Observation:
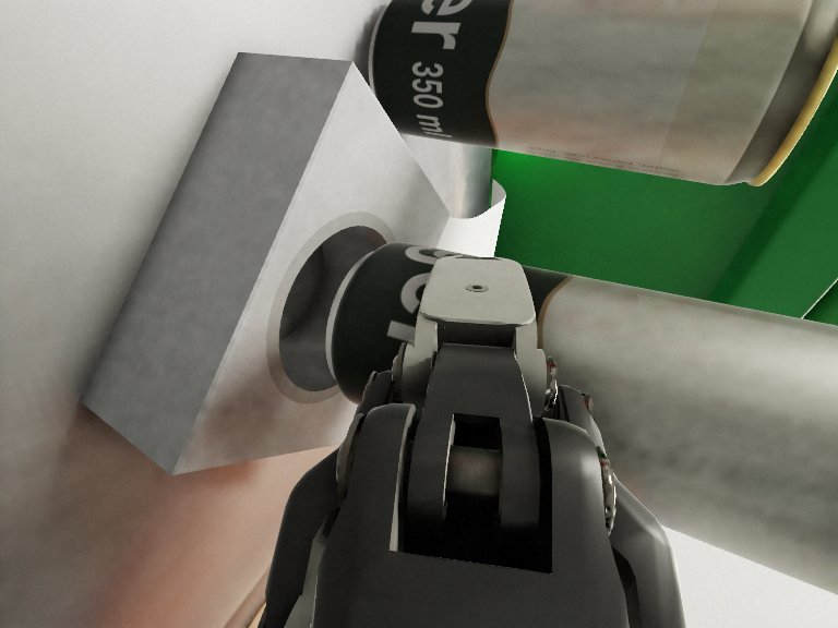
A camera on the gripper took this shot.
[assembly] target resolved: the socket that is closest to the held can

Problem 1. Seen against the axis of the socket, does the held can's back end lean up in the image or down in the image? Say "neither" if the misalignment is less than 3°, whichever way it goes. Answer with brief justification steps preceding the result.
Leading end at (367, 318)
50 mm back along its center line: (506, 359)
If it were straight, that would be at (501, 373)
The difference has a component of 15.2 px up in the image
At about 3.31 px/mm, that's 15.2 / 3.31 = 4.6 mm
Its back end leans asin(4.6 / 50) = 5° that way, so its leading end points down in the image
=> Up

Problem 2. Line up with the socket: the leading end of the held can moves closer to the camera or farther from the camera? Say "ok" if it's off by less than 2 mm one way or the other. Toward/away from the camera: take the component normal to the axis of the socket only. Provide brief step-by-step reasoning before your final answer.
Leading end at (367, 318), socket at (346, 311)
Gap along the axis ≈ 7.5 mm
Pushed straight in, it lands at (351, 312)
Its miss has a component of 4.7 px farther from the camera
Scale that way ≈ 1.56 px/mm
Offset = 4.7 / 1.56 = 3.0 mm
=> Closer
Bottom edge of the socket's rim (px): (312, 391)
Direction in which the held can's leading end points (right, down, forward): [-0.89, -0.24, 0.39]
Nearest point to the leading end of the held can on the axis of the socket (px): (363, 318)
